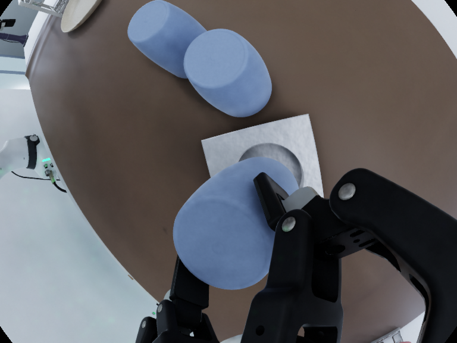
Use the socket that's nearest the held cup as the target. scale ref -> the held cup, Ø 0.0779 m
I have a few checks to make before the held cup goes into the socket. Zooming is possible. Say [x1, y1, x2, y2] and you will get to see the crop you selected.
[120, 103, 360, 343]
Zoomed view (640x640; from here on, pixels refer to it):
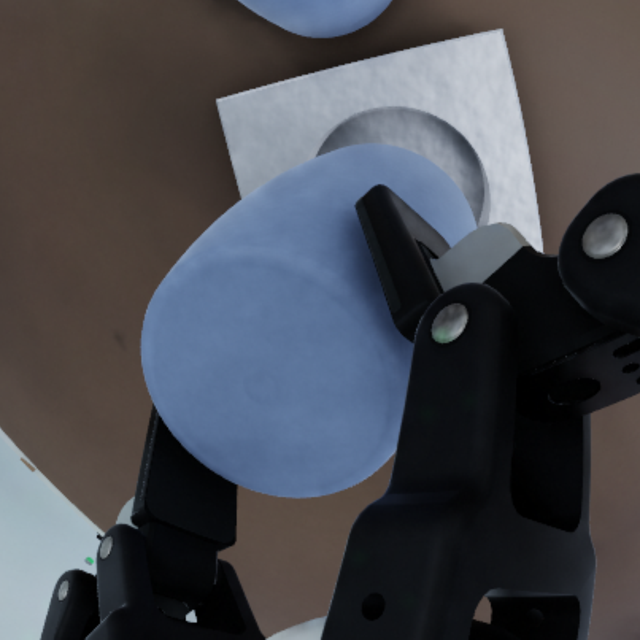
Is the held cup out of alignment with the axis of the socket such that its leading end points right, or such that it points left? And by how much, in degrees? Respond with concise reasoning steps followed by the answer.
Leading end at [372, 250]
50 mm back along its center line: [338, 293]
If it were straight, that would be at [354, 306]
The difference has a component of 19.1 px left
At about 3.64 px/mm, that's 19.1 / 3.64 = 5.2 mm
Its back end leans asin(5.2 / 50) = 6° that way, so its leading end points right
So: Right, 6°
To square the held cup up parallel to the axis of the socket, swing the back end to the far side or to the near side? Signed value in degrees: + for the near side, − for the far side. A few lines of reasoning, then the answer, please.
Leading end at [372, 250]
50 mm back along its center line: [338, 293]
If it were straight, that would be at [354, 306]
The difference has a component of 7.3 px to the near side
At about 3.28 px/mm, that's 7.3 / 3.28 = 2.2 mm
Its back end leans asin(2.2 / 50) = 3° that way, so its leading end points to the far side
So: -3
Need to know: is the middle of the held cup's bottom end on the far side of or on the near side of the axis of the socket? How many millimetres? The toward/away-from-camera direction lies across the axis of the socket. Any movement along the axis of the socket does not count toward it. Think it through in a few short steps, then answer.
Leading end at [372, 250], socket at [393, 205]
Gap along the axis ≈ 29.0 mm
Pushed straight in, it lands at [379, 228]
Its miss has a component of 26.4 px to the far side
Scale that way ≈ 2.32 px/mm
Offset = 26.4 / 2.32 = 11.4 mm
So: Far side, 11.4 mm
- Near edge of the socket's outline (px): [418, 109]
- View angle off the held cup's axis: 18°
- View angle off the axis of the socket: 14°
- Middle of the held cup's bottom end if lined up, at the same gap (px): [388, 223]
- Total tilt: 7°
